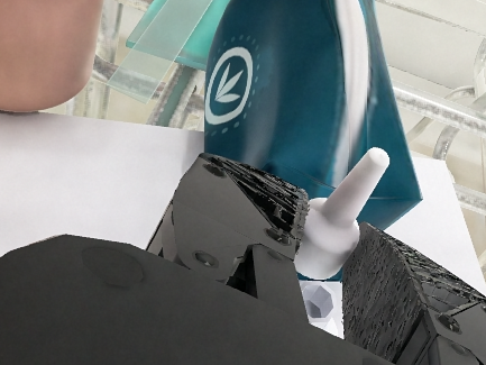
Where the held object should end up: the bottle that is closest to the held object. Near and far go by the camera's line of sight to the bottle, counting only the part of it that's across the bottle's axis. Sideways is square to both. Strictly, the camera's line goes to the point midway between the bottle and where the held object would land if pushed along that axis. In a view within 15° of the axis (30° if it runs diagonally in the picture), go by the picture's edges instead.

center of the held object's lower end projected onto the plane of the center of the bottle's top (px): (287, 288)
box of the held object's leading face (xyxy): [279, 225, 339, 281]
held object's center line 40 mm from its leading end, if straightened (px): (360, 172)
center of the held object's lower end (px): (310, 252)
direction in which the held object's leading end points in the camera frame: [-0.44, 0.71, 0.54]
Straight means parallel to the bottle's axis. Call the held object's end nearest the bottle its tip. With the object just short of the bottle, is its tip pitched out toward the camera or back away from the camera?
Out toward the camera
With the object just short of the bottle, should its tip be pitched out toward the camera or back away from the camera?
Back away from the camera
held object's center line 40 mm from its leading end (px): (376, 160)
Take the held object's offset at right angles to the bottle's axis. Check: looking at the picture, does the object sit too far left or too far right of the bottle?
Too far left
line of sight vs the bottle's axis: 31°
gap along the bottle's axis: 23.6 mm
